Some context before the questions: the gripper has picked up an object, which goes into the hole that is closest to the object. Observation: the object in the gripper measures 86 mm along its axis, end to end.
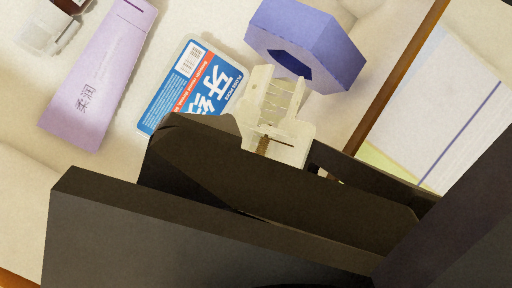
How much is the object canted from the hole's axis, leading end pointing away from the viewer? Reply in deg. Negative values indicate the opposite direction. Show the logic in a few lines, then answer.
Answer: If it were straight, the object would be seen about 77° from end-on
It's seen about 76° from end-on
Its back end leans 77 - 76 = 1° toward the viewer, so its leading end points away from the viewer
Final answer: 1

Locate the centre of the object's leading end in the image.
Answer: [282, 74]

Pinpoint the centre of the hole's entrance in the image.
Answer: [291, 64]

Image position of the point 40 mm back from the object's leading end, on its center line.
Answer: [259, 139]

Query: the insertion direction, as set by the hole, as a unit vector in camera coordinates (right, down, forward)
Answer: [0.53, -0.85, -0.01]

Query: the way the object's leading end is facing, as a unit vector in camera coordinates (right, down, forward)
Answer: [0.33, -0.94, 0.00]

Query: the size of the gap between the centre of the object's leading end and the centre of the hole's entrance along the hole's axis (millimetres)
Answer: 11.4 mm

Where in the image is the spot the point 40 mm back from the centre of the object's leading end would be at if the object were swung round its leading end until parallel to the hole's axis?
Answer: [245, 132]

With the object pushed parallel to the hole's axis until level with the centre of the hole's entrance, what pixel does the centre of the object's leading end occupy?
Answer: [292, 57]
